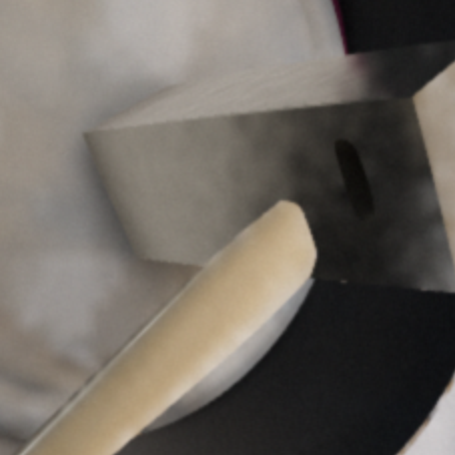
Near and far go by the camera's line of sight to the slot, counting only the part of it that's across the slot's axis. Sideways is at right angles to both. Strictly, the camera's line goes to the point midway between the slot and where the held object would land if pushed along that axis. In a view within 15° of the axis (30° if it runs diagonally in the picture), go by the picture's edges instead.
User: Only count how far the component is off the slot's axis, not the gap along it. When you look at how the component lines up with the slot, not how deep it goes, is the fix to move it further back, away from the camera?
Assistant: Yes

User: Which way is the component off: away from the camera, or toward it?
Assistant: toward

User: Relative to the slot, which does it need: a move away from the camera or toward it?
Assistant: away
